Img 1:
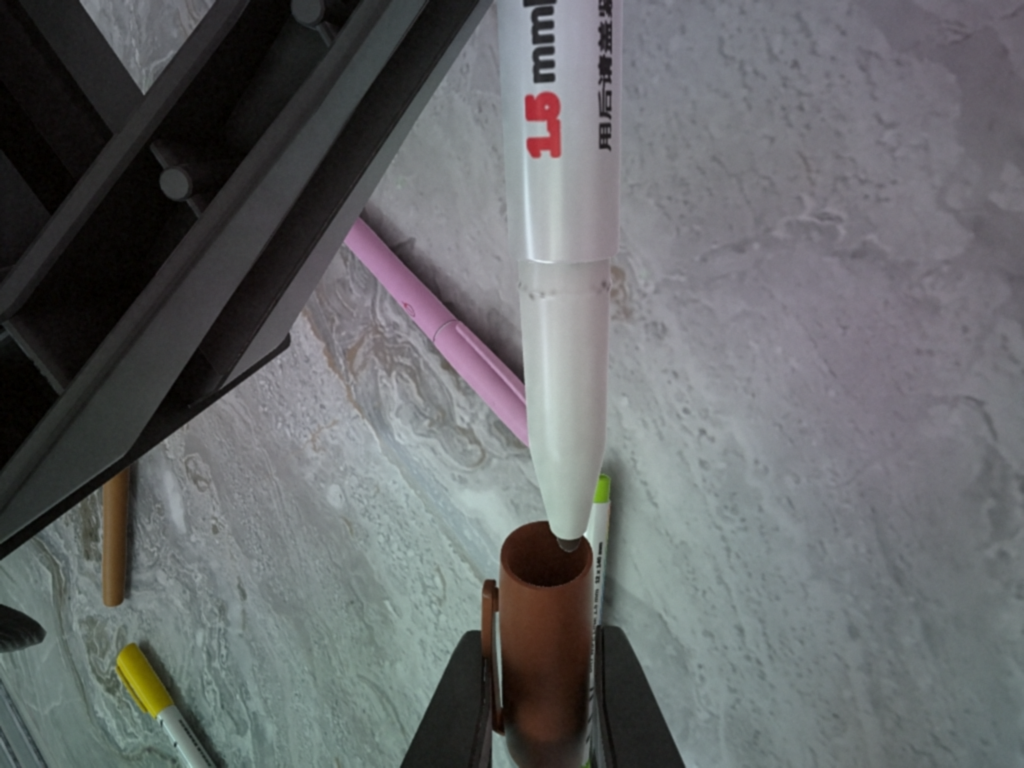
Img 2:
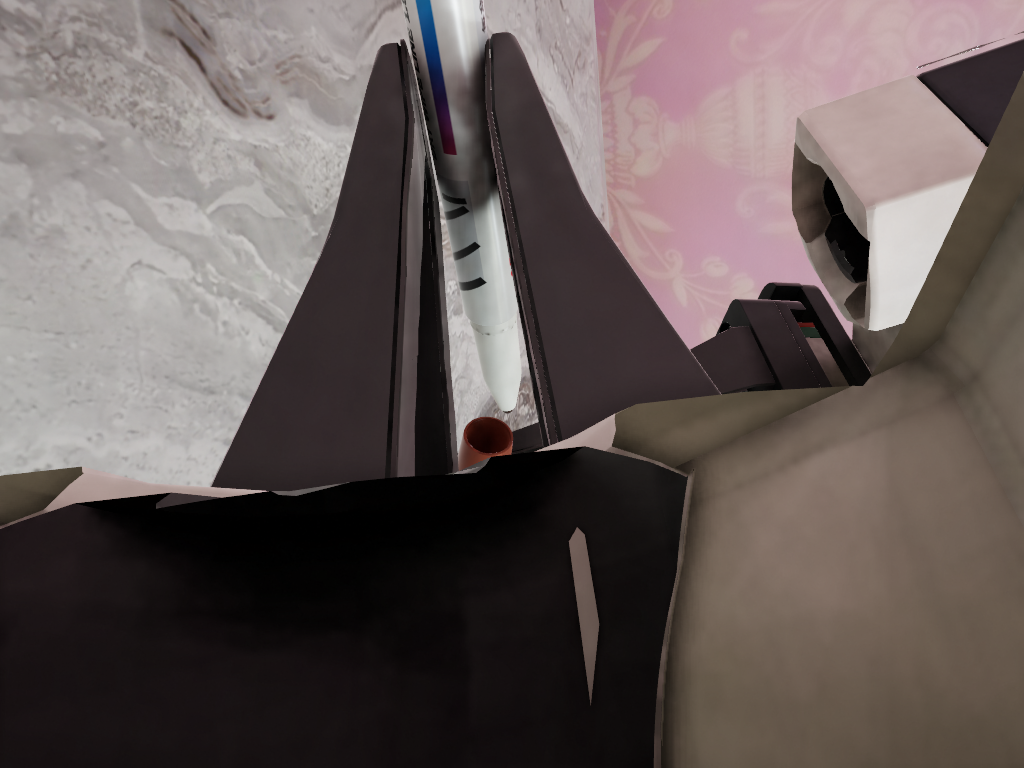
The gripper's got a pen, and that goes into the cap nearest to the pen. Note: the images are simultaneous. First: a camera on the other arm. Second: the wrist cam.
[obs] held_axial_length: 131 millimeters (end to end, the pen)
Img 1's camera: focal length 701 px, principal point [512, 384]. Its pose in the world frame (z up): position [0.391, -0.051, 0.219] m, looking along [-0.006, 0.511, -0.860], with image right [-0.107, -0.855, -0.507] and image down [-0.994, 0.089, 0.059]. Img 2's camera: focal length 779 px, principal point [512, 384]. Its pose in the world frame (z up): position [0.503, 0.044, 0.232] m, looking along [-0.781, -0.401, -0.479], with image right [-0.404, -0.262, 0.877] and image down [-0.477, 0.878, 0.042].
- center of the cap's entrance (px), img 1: [546, 553]
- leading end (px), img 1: [569, 549]
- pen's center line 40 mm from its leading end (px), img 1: [561, 156]
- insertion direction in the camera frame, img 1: [0.02, 0.83, 0.56]
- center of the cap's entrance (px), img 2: [488, 435]
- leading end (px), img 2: [508, 411]
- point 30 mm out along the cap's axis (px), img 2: [508, 334]
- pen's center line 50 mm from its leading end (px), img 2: [478, 226]
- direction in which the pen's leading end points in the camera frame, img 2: [0.09, 0.63, 0.77]
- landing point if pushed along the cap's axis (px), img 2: [505, 426]
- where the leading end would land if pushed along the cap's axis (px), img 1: [568, 580]
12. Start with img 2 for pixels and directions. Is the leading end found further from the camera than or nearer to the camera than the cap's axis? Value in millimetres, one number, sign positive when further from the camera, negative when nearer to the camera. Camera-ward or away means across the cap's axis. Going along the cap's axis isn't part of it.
3.4
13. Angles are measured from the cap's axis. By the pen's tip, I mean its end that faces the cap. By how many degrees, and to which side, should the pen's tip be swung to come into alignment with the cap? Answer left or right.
13 degrees, left
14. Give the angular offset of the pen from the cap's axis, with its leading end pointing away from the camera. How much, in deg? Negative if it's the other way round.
6
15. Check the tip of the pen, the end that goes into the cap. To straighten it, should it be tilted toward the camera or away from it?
Toward the camera
